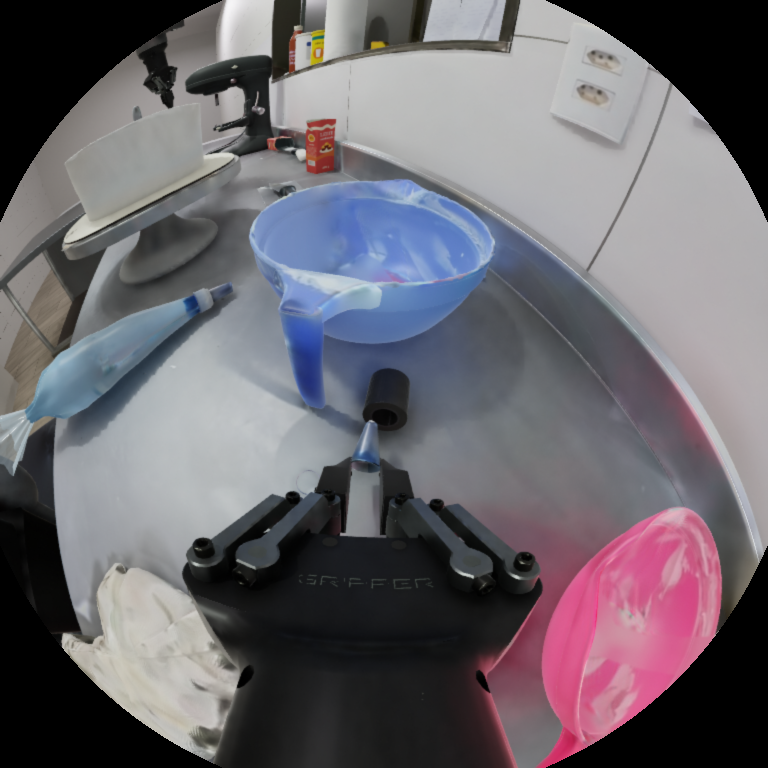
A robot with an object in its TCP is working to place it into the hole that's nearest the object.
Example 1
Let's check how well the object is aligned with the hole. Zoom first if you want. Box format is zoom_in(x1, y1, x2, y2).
zoom_in(290, 360, 430, 500)
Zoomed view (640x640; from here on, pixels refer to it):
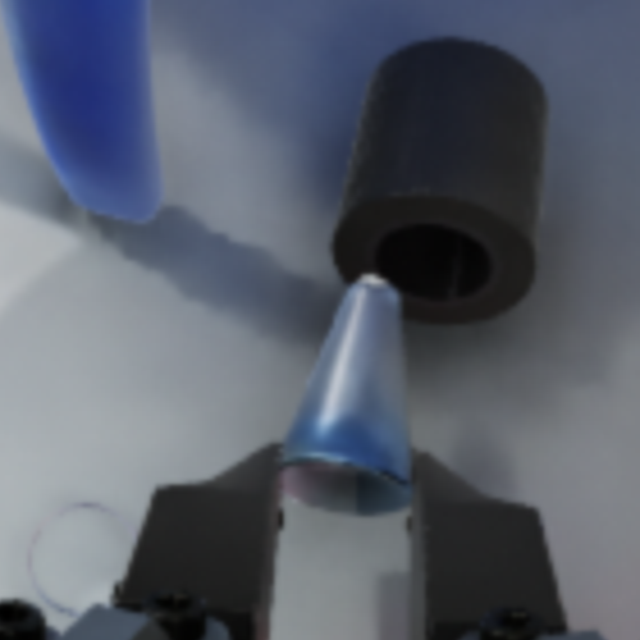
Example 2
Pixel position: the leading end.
[376, 281]
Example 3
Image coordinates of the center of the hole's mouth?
[433, 263]
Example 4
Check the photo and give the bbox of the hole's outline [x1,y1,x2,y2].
[374, 224, 492, 300]
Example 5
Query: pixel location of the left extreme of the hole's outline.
[374, 253]
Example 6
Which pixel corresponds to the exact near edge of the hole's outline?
[440, 225]
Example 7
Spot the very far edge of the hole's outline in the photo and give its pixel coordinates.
[426, 299]
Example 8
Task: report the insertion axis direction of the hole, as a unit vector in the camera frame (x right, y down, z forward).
[0.12, -0.69, 0.72]
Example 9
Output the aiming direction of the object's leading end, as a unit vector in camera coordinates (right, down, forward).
[0.12, -0.78, 0.61]
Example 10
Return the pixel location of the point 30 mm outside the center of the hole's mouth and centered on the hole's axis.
[406, 437]
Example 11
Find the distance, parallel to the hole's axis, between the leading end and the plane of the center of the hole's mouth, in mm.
10.5 mm
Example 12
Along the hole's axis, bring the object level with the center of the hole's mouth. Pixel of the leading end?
[387, 224]
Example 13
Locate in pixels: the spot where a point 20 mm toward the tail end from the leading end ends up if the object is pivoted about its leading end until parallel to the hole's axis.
[353, 403]
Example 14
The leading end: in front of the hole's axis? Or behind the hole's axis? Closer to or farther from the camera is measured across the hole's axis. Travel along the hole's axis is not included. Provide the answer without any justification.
in front
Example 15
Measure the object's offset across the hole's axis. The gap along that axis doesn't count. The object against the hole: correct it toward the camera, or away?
away
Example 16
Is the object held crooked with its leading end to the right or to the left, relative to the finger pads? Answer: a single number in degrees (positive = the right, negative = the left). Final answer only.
6
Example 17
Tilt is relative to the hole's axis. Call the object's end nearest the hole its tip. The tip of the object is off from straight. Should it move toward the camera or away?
away
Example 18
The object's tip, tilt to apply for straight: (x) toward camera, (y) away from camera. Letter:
y
